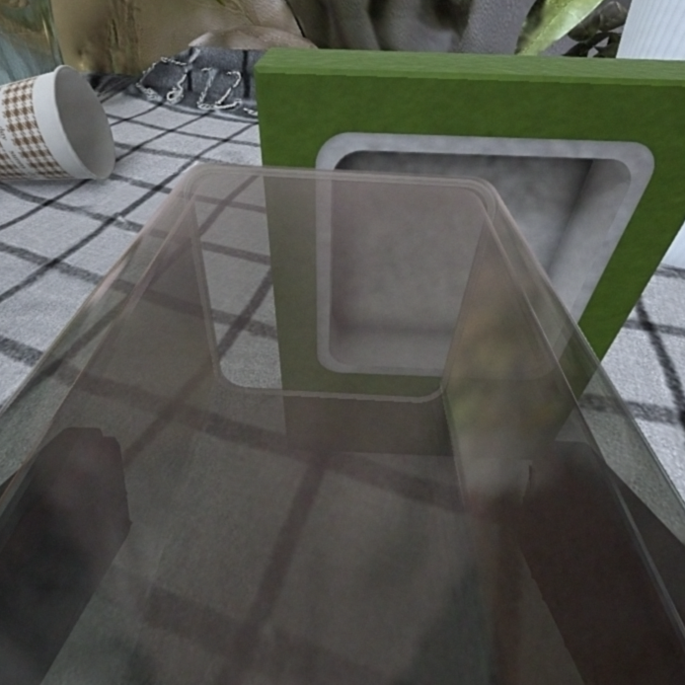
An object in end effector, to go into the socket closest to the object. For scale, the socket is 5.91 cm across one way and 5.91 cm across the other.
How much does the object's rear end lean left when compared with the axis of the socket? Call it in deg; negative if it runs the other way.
-1
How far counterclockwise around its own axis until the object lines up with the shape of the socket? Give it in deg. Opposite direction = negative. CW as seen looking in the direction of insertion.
+1
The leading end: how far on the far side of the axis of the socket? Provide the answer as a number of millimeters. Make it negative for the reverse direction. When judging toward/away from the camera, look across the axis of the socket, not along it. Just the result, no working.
-6.1
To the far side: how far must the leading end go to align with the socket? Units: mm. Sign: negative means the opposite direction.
+6.1
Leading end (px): (334, 303)
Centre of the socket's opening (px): (455, 281)
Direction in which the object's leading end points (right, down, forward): [0.03, -0.60, 0.80]
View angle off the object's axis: 35°
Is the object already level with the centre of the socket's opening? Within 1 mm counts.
No
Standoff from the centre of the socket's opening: 10.6 mm
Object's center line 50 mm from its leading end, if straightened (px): (319, 544)
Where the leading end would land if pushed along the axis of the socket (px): (336, 276)
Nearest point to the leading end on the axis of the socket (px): (464, 309)
